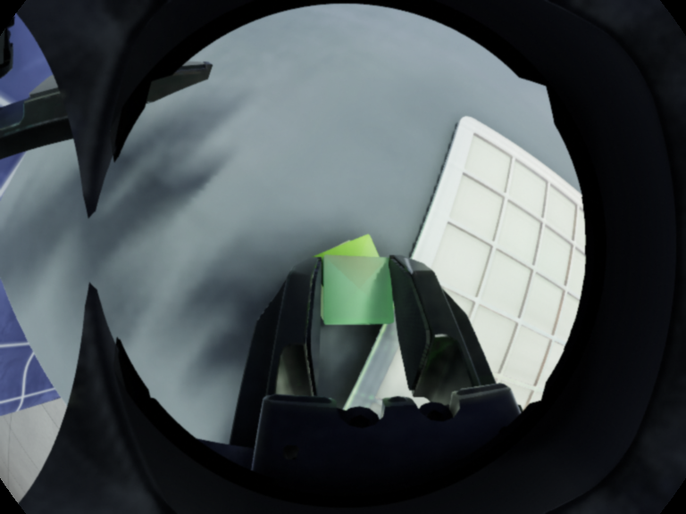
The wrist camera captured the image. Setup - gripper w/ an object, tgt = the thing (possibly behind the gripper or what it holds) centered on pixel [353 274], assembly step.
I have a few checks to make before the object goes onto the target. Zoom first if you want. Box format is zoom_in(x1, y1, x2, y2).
zoom_in(250, 190, 430, 370)
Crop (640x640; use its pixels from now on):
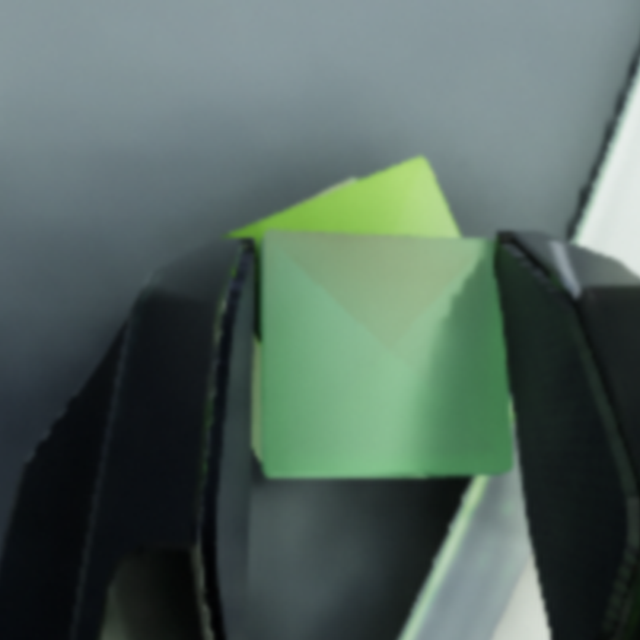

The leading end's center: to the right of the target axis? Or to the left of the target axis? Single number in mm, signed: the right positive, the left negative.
1.0

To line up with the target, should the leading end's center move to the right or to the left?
left

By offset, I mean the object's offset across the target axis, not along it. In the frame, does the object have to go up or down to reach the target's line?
It has to go up in the frame.

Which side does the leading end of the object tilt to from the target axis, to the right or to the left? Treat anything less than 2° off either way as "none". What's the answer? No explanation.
left

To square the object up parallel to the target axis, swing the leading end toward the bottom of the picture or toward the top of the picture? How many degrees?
12.4° up

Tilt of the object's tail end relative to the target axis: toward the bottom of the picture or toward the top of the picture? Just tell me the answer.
up

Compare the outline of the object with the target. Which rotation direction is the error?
Clockwise

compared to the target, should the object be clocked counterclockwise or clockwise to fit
counterclockwise
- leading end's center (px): [381, 357]
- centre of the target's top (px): [366, 300]
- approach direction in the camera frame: [-0.07, 0.15, 0.99]
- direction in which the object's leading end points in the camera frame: [-0.20, 0.36, 0.91]

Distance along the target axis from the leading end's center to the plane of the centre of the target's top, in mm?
Unclear from nearly end-on: about 0 to 7 mm. A side view would help.
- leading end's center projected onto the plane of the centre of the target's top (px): [376, 359]
